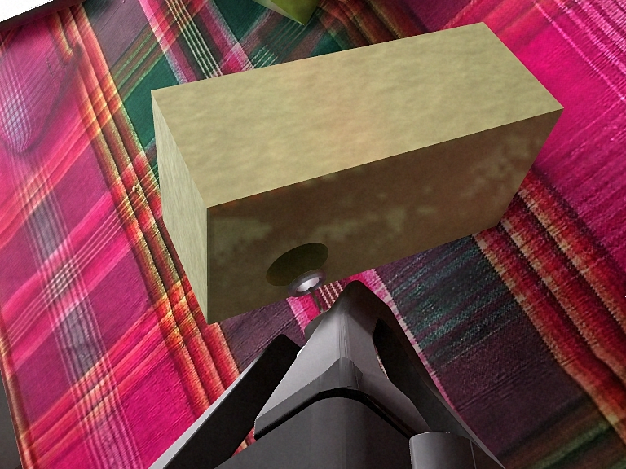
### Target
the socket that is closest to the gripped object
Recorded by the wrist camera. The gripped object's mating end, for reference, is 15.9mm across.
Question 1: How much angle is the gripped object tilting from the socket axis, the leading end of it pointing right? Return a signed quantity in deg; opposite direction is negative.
-1
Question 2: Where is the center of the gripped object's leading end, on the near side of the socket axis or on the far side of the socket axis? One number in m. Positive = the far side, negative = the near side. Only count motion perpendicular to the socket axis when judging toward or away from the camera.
0.008
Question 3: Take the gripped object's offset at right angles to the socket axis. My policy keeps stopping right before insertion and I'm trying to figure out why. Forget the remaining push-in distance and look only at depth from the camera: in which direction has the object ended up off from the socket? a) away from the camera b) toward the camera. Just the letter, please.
a
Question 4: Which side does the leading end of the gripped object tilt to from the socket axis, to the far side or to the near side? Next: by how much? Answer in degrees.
near side, 7 deg
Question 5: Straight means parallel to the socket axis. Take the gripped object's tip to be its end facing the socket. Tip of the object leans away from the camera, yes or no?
No
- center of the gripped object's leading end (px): [304, 278]
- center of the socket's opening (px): [297, 265]
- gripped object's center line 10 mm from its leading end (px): [320, 307]
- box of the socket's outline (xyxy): [266, 242, 328, 286]
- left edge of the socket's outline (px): [267, 281]
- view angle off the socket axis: 62 deg
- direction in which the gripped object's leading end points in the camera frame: [-0.46, -0.80, 0.39]
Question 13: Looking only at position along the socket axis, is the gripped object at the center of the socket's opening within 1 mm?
yes
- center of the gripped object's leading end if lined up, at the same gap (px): [298, 266]
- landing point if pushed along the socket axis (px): [303, 276]
